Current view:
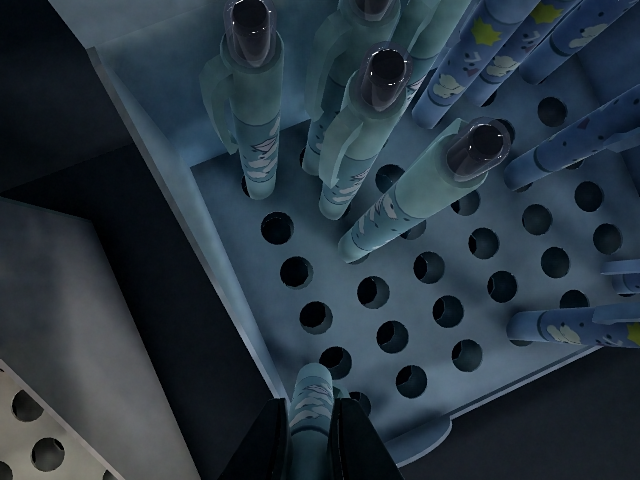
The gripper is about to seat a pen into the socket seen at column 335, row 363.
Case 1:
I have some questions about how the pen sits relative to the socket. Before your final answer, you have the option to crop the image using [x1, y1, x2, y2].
[270, 330, 390, 450]
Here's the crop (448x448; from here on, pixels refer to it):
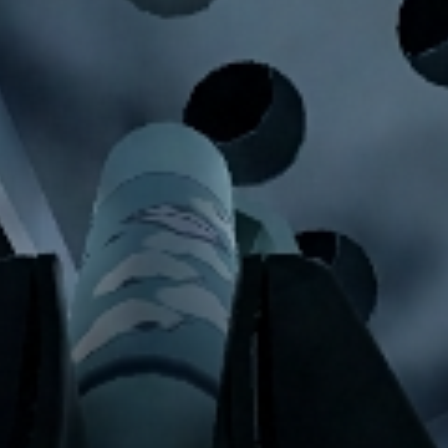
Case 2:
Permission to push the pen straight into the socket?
Not yet. Tilt the pen's tail end 5° right, pivoting on its leading end. Move the pen 7.3 mm right and 3.3 mm toward the top of the picture. Then push it straight in.
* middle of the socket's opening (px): (244, 124)
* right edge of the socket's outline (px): (307, 123)
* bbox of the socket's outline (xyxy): [182, 61, 306, 186]
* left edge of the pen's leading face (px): (121, 163)
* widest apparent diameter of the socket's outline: 127 px
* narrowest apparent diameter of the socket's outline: 123 px
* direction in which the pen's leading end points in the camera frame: [0.00, 0.07, 1.00]
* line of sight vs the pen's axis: 10°
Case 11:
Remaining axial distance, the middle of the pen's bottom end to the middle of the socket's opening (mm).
Can't tell exactly when looking along the axis: about 0 to 12 mm. A side view would help.
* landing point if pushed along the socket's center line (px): (166, 161)
